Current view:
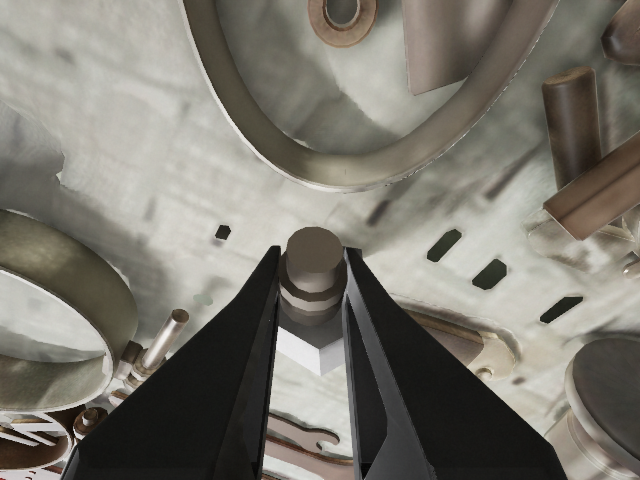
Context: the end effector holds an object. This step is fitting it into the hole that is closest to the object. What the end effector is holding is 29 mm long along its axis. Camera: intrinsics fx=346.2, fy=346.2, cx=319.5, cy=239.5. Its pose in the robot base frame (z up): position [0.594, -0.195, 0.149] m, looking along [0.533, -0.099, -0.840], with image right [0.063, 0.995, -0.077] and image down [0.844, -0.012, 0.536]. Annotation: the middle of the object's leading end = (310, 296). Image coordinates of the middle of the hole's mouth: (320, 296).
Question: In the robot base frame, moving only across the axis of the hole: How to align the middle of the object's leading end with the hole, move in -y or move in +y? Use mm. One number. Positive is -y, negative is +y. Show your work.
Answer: Move right ≈ 3.5 mm, along [0.02, 0.99, -0.13]
Move away from the camera ≈ 2.2 mm, along [-0.28, -0.12, -0.95]
y: 3.5 × 0.99 + 2.2 × -0.12 = 3.2 mm
Answer: -3.2

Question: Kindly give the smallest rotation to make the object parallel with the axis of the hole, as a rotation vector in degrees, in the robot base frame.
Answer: [1, -5, 5]

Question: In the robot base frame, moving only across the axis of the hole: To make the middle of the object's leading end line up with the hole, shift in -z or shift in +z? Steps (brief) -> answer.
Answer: Move right ≈ 3.5 mm, along [0.02, 0.99, -0.13]
Move away from the camera ≈ 2.2 mm, along [-0.28, -0.12, -0.95]
z: 3.5 × -0.13 + 2.2 × -0.95 = -2.5 mm
Answer: -z

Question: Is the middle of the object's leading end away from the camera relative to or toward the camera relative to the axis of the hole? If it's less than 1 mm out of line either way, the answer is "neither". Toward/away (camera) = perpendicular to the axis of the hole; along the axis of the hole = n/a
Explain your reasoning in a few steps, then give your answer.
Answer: Leading end at (310, 296), hole at (320, 296)
Gap along the axis ≈ 4.0 mm
Pushed straight in, it lands at (311, 302)
Its miss has a component of 5.2 px toward the camera
Scale that way ≈ 2.42 px/mm
Offset = 5.2 / 2.42 = 2.1 mm
Answer: Toward

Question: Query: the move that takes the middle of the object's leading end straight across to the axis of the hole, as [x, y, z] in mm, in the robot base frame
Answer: [-0.5, 3.2, -2.5]

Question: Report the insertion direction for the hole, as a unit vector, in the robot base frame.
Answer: [0.96, -0.06, -0.28]

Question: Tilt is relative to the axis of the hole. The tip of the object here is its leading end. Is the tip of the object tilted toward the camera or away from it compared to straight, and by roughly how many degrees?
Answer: Away from the camera, 6°

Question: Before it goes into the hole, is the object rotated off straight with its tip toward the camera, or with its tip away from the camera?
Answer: It's rotated with its tip away from the camera.
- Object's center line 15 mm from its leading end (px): (313, 274)
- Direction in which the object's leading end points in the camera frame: [-0.07, 0.59, 0.81]
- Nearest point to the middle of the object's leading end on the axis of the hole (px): (320, 290)
